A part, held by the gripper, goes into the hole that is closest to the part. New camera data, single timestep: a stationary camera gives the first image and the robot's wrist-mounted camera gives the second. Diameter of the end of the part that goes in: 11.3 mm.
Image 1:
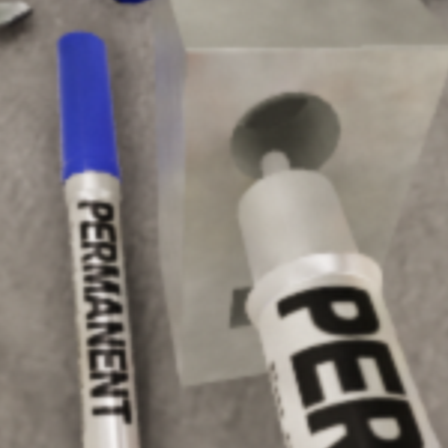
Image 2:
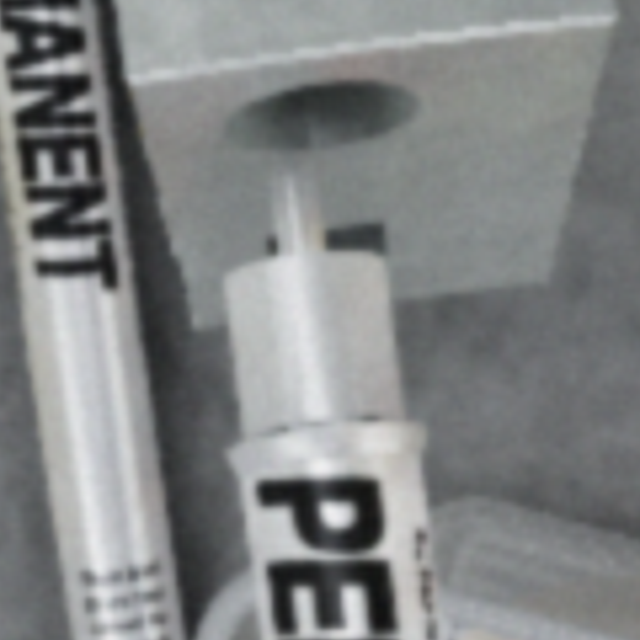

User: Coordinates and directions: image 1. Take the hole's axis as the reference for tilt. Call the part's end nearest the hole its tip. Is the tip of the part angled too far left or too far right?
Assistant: Too far right
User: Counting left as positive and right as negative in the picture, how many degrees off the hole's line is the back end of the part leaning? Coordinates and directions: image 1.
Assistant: 2°
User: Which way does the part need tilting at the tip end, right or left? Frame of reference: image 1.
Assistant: Left
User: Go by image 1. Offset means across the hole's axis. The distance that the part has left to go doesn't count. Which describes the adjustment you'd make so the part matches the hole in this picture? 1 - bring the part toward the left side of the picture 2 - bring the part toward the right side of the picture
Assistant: 2
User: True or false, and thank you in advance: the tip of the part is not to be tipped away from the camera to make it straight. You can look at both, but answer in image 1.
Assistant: False
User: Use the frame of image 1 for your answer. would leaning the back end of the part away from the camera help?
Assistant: no
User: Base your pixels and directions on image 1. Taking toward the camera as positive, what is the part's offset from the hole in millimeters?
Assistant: 1.2 mm
